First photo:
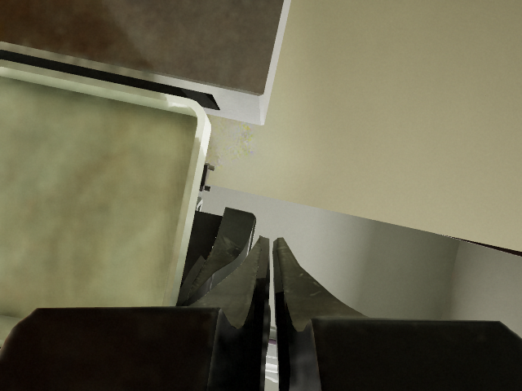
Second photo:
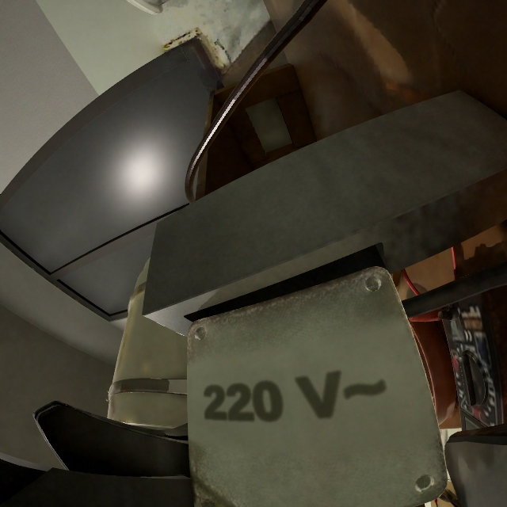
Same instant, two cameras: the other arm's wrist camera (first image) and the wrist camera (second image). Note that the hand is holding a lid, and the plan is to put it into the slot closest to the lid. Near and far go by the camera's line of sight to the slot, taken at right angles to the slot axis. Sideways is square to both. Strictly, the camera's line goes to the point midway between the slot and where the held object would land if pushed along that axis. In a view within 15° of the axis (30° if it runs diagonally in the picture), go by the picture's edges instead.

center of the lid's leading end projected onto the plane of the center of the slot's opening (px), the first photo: (83, 73)
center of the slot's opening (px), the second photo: (281, 294)
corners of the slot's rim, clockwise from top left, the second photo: (181, 316), (382, 241), (385, 267), (207, 329)
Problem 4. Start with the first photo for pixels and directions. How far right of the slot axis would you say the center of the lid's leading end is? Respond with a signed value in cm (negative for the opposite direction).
-0.11
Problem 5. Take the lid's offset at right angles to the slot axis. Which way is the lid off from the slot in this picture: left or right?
left
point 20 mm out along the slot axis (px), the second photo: (290, 343)
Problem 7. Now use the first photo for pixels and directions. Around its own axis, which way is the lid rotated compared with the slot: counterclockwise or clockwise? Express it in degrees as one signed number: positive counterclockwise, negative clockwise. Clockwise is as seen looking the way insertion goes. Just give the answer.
-3
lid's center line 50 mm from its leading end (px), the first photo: (50, 243)
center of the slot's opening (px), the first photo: (87, 75)
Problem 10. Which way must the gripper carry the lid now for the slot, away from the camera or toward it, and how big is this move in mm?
Away from the camera, 2.2 mm.
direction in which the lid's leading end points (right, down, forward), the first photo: [0.19, -0.98, -0.01]
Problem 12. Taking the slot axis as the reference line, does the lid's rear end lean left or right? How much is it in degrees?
right, 1°
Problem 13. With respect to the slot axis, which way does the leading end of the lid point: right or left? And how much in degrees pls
left, 1°
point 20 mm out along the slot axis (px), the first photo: (74, 138)
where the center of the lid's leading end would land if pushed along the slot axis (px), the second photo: (283, 297)
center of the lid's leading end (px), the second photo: (284, 304)
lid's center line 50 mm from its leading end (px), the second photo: (304, 437)
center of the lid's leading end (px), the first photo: (81, 82)
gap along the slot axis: 0.29 cm
